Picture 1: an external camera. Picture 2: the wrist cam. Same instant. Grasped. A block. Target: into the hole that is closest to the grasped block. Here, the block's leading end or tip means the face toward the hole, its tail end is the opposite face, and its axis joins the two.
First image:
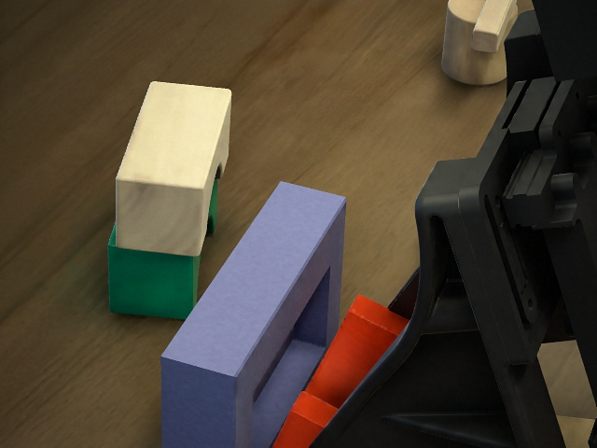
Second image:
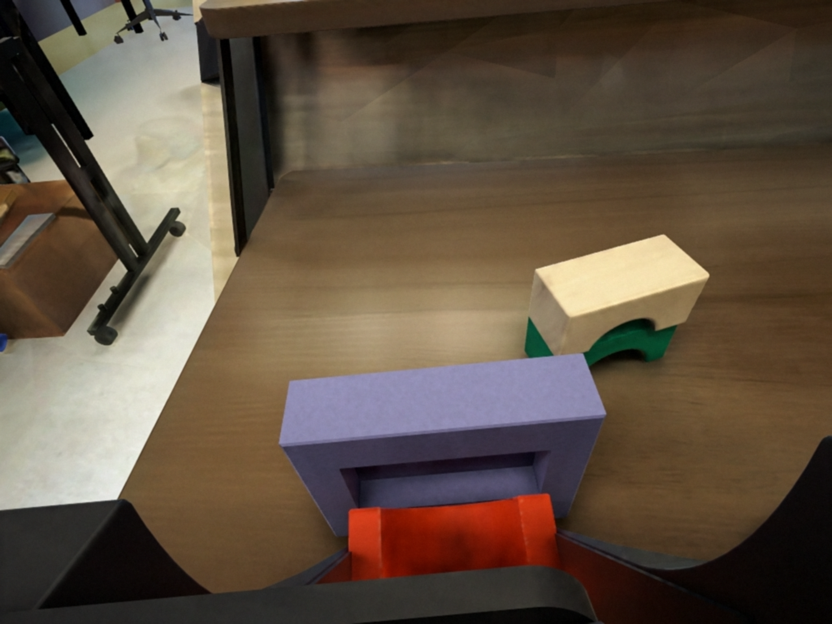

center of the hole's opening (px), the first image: [291, 369]
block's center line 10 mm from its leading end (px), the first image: [339, 396]
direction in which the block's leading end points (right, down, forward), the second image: [-0.06, -0.89, 0.46]

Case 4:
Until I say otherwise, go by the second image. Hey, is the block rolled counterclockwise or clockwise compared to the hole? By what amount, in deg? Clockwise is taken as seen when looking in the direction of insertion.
clockwise, 1°
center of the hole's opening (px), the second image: [446, 483]
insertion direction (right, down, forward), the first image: [-0.93, -0.24, 0.27]
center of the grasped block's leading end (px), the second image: [448, 504]
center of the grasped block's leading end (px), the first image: [309, 380]
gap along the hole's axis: 6 mm
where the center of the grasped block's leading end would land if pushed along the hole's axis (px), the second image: [446, 486]

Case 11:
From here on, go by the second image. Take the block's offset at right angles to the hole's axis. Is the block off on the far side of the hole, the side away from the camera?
Yes

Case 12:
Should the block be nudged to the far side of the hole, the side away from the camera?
No
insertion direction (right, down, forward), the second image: [-0.05, -0.71, 0.70]
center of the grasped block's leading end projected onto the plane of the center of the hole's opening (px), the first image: [291, 375]

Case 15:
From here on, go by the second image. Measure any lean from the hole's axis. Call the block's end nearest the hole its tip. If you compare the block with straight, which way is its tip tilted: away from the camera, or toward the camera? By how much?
Toward the camera, 17 degrees

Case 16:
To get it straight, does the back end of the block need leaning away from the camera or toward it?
Toward the camera
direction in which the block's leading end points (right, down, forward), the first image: [-0.88, -0.47, 0.09]
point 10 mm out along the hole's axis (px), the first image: [322, 377]
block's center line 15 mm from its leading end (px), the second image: [452, 557]
